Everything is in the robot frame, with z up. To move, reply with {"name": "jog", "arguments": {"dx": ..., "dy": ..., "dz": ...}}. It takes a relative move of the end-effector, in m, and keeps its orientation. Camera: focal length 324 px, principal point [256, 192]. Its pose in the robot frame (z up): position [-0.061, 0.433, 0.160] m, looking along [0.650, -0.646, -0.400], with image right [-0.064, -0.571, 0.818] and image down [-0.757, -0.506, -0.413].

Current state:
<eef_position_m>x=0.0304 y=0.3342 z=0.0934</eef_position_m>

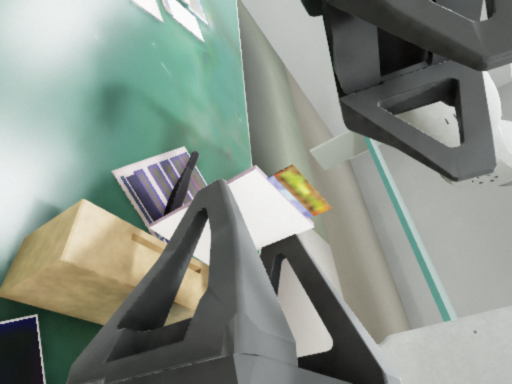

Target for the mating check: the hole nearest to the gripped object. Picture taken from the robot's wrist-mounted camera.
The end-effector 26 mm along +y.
{"name": "jog", "arguments": {"dx": 0.0000, "dy": 0.0260, "dz": 0.0000}}
